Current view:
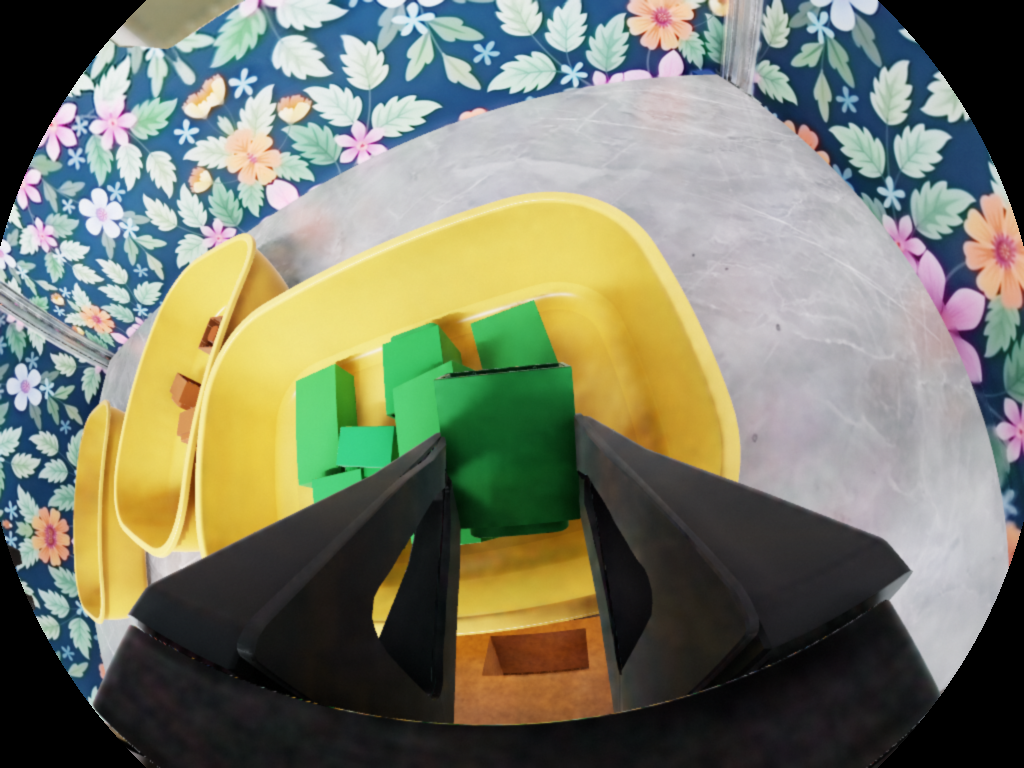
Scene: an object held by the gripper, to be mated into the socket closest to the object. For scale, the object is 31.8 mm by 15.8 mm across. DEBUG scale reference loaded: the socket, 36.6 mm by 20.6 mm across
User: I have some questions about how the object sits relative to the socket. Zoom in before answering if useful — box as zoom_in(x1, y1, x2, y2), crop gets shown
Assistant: zoom_in(260, 238, 790, 768)
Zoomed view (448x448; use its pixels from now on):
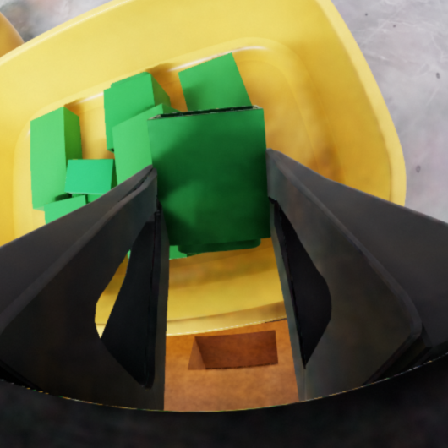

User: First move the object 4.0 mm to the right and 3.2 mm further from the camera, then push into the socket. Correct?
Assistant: No. That move goes the wrong way. Swing the object's tail end 5.1° to the left, pivoting on its leading end. Roll it 4.7° clockwise, as seen from its tail end. Move the object 4.0 mm to the left and 3.2 mm further from the camera. Then push it straight in.

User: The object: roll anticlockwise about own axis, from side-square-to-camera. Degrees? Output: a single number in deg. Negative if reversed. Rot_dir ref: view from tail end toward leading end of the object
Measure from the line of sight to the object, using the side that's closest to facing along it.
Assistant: -2.7
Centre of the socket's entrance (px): (233, 350)
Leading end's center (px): (219, 243)
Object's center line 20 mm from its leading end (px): (213, 186)
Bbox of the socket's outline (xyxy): [187, 329, 278, 369]
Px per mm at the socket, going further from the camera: 1.7
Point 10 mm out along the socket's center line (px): (229, 336)
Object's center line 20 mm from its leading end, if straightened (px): (207, 187)
